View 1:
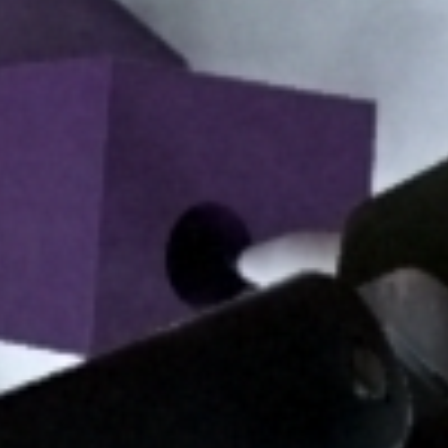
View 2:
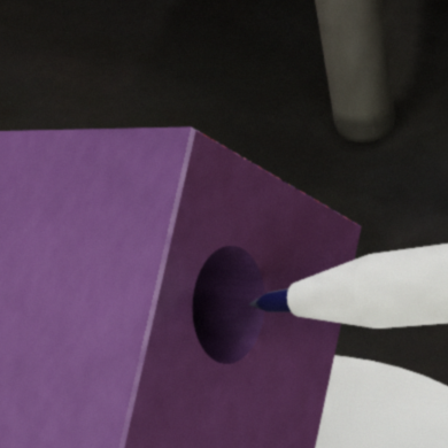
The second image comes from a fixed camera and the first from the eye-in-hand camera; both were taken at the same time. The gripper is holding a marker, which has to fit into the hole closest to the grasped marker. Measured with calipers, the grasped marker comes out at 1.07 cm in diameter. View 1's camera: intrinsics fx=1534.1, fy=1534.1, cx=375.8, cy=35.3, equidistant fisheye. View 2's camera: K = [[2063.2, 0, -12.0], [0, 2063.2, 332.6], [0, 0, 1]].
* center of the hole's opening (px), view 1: (210, 257)
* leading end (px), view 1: (224, 260)
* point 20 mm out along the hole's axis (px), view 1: (311, 263)
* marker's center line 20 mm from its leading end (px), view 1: (309, 268)
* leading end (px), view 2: (248, 304)
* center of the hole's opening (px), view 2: (229, 304)
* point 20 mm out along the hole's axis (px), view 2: (366, 312)
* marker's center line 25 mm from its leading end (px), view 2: (427, 285)
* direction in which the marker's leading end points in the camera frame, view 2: [-0.73, 0.08, 0.68]
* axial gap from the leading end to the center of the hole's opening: 3.0 mm
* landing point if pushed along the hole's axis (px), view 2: (228, 303)
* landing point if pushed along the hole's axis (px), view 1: (209, 259)
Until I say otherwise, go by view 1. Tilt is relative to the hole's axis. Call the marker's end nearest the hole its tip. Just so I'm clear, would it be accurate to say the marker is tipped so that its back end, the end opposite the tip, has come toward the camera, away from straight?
Yes
